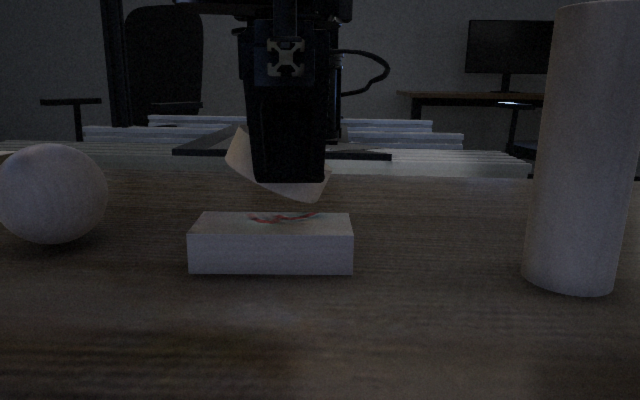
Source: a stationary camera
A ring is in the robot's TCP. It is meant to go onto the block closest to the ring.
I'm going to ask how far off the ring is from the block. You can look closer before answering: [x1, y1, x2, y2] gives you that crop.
[140, 70, 440, 370]
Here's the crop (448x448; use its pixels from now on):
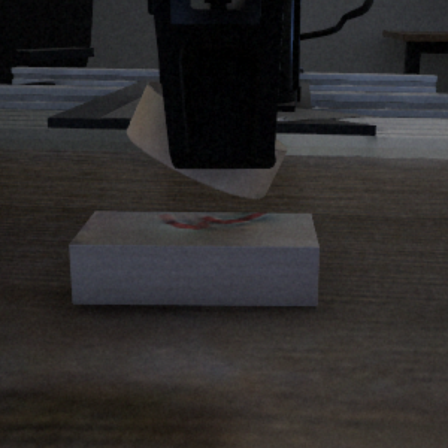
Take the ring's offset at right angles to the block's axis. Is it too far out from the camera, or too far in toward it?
Too far out from the camera, 16 mm.
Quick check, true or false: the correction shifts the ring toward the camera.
True
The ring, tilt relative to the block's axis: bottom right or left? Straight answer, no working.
Left
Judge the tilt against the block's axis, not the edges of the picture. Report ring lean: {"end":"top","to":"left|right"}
{"end":"top","to":"right"}
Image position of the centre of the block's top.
[199, 227]
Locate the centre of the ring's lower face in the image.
[196, 164]
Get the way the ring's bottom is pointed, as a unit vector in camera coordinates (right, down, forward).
[-0.44, 0.88, 0.18]
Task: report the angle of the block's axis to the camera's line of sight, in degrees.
73
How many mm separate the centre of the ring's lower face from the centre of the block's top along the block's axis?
13 mm
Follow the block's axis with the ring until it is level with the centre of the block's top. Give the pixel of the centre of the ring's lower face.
[196, 210]
